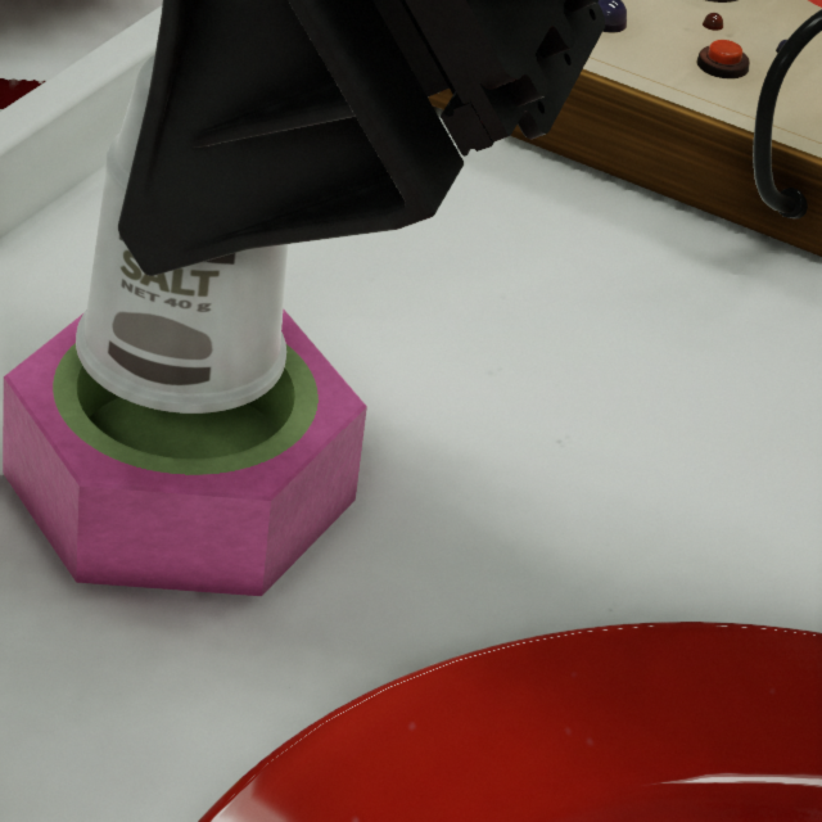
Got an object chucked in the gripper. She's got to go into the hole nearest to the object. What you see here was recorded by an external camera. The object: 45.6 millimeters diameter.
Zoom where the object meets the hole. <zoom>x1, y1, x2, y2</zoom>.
<zoom>0, 220, 390, 610</zoom>
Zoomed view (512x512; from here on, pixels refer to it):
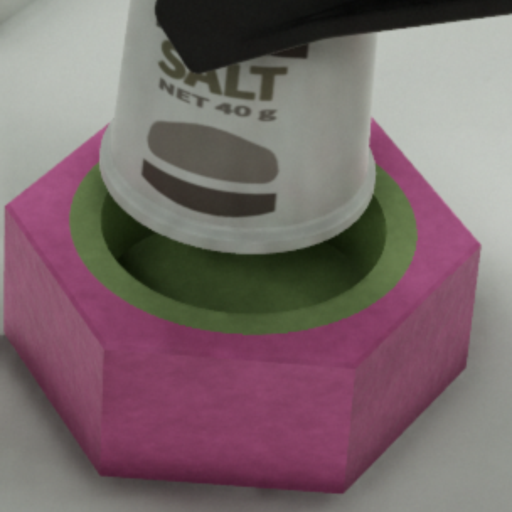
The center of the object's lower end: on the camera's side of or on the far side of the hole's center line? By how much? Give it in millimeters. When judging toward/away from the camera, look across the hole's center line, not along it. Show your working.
Bottom at (237, 171), hole at (244, 222)
Gap along the axis ≈ 4.1 mm
Pushed straight in, it lands at (236, 190)
Its miss has a component of 31.3 px away from the camera
Scale that way ≈ 3.7 px/mm
Offset = 31.3 / 3.7 = 8.5 mm
=> 8.5 mm to the far side
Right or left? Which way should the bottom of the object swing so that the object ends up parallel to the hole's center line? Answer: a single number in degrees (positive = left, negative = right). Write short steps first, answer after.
Bottom at (237, 171)
20 mm back along its center line: (248, 72)
If it were straight, that would be at (243, 73)
The difference has a component of 4.4 px right
At about 6.2 px/mm, that's 4.4 / 6.2 = 0.7 mm
Its top leans asin(0.7 / 20) = 2° that way, so its bottom points left
=> -2
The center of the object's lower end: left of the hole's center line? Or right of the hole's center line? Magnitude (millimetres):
1.7 mm left
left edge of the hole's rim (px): (100, 213)
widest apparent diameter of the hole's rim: 286 px
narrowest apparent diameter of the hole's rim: 176 px
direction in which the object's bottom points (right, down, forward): [-0.14, 0.79, 0.60]
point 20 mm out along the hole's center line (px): (250, 124)
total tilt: 2°
